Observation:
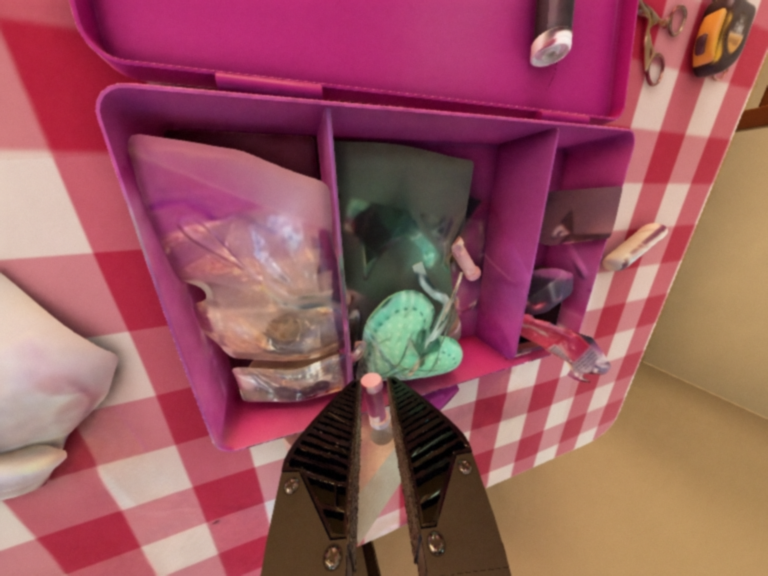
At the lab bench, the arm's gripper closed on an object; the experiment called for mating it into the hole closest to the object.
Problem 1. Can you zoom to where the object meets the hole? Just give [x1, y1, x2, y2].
[340, 360, 460, 480]
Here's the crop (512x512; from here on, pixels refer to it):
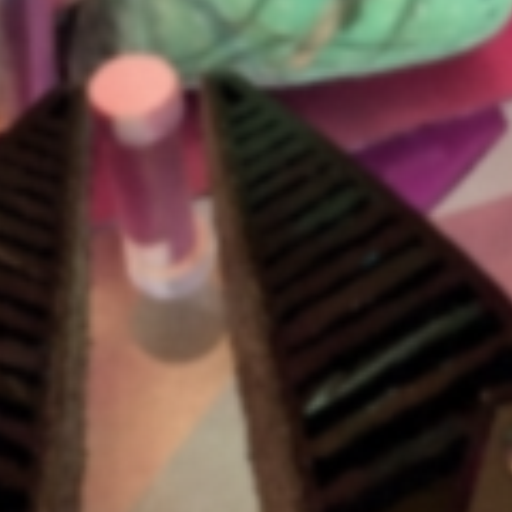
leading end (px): (171, 264)
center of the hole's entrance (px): (179, 316)
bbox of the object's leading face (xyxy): [128, 227, 213, 303]
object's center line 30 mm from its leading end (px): (147, 100)
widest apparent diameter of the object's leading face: 88 px
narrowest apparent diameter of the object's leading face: 74 px
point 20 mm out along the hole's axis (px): (164, 221)
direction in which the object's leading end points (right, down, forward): [0.10, 0.93, 0.36]
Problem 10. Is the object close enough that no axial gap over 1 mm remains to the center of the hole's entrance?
no
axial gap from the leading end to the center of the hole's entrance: 16.4 mm
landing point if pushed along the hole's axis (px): (183, 342)
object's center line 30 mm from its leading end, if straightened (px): (145, 102)
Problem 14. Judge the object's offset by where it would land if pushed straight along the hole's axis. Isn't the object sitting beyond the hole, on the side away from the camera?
No
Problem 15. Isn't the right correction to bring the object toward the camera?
No
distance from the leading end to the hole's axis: 4.3 mm
